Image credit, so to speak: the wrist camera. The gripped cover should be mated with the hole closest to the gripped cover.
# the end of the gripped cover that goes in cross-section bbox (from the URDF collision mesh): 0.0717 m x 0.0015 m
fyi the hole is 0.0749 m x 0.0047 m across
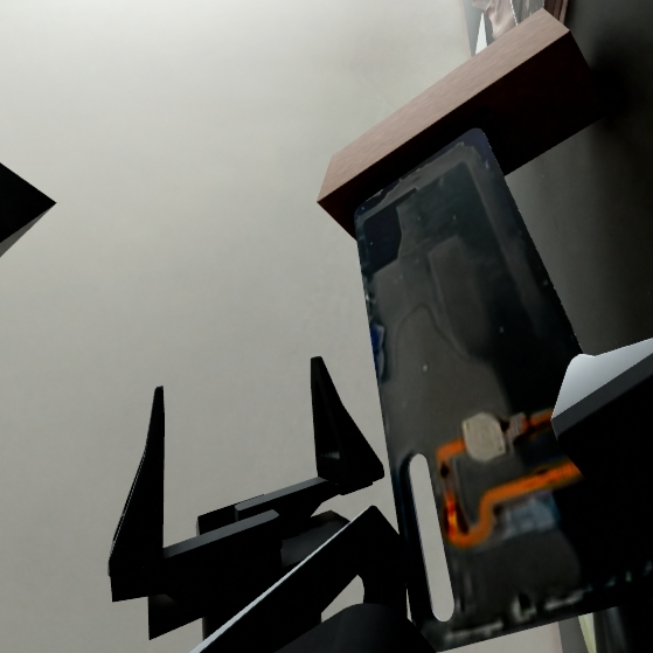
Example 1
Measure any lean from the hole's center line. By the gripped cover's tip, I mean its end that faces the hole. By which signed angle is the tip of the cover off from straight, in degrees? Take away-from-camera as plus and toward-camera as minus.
-13°
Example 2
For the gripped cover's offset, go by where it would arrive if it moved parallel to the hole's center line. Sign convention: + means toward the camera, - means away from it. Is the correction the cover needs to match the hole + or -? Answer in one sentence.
The correction is +.
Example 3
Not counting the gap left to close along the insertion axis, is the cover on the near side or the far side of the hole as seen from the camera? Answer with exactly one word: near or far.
far
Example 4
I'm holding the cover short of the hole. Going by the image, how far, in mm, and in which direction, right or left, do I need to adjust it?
4.0 mm, right
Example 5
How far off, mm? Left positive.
4.0 mm
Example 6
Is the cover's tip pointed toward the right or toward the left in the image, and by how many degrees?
Toward the left, 12°
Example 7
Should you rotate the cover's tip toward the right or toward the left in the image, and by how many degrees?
Toward the right, 12°
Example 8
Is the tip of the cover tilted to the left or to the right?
The tip is tilted to the left.
